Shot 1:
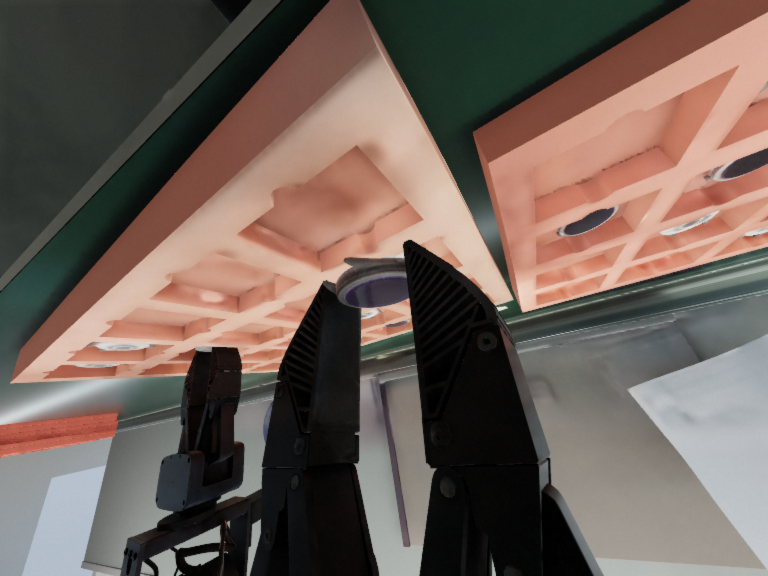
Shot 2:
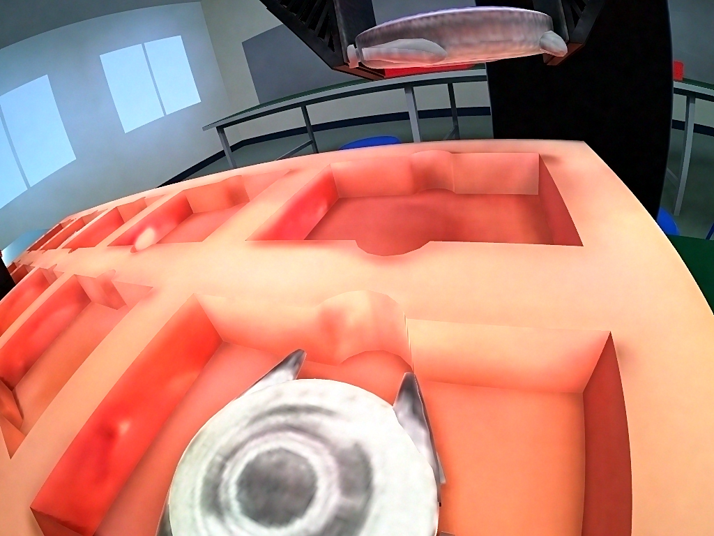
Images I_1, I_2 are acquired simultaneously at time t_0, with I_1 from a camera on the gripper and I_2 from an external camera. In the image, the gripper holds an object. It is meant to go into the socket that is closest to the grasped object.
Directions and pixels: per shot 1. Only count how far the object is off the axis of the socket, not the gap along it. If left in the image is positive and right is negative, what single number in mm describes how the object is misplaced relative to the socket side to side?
-20 mm
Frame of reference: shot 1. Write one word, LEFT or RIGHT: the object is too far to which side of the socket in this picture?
RIGHT
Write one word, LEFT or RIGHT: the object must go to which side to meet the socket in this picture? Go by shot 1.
LEFT
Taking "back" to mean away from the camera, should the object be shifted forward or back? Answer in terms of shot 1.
back
